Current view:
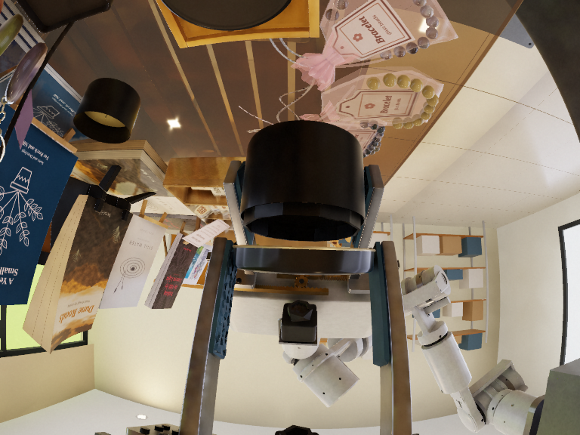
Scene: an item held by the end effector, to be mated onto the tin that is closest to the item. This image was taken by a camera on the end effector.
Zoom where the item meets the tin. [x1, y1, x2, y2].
[170, 130, 420, 380]
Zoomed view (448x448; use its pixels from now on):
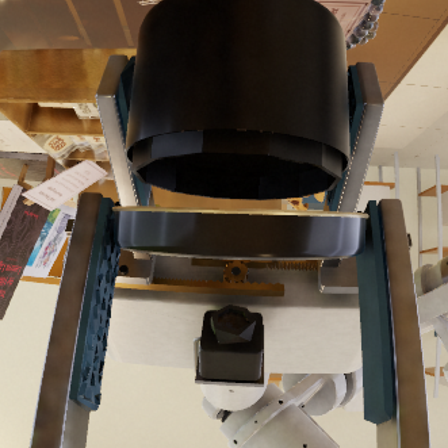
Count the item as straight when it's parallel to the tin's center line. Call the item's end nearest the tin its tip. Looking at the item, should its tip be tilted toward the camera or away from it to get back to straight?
away
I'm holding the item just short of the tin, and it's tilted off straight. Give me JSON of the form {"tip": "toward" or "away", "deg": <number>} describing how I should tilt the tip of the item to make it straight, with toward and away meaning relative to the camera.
{"tip": "away", "deg": 7.7}
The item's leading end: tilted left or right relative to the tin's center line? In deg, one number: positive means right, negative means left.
-0.9
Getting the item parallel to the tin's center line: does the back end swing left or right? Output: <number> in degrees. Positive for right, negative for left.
-0.9
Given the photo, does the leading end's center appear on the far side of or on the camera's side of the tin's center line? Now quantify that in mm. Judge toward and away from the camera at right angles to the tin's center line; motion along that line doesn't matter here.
Camera's side, 8 mm
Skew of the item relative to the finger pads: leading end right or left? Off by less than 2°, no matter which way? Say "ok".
ok
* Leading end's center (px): (240, 212)
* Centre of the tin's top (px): (236, 181)
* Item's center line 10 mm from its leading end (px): (239, 250)
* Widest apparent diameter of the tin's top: 208 px
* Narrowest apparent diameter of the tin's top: 46 px
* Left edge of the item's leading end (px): (115, 207)
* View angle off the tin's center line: 77.4°
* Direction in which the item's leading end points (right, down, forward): [0.03, -0.99, 0.13]
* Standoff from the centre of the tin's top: 10 mm
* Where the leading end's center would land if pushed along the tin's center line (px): (242, 175)
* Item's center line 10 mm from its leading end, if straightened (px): (238, 250)
